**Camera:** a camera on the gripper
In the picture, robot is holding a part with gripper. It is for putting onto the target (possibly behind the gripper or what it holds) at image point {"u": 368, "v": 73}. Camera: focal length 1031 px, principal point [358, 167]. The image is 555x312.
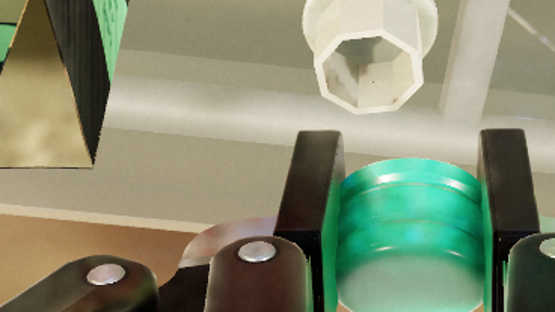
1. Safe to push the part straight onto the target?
No. Swing the part's tail end 10 degrees closer to the camera, pivoting on its leading end. Shift the part 7.4 mm left and 2.9 mm closer to the camera. Then guide it straight on.
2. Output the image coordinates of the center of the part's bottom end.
[410, 203]
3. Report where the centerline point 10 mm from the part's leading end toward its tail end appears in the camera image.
[410, 255]
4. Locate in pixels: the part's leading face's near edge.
[412, 155]
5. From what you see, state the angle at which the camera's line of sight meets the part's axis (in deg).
55
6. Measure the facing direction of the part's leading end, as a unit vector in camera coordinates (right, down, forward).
[0.03, -0.80, 0.60]
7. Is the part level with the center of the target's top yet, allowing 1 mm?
no
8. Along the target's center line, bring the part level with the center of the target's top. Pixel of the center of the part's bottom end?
[408, 86]
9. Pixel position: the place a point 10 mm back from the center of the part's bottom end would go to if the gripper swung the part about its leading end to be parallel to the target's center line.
[411, 249]
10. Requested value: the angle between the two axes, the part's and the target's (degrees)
10
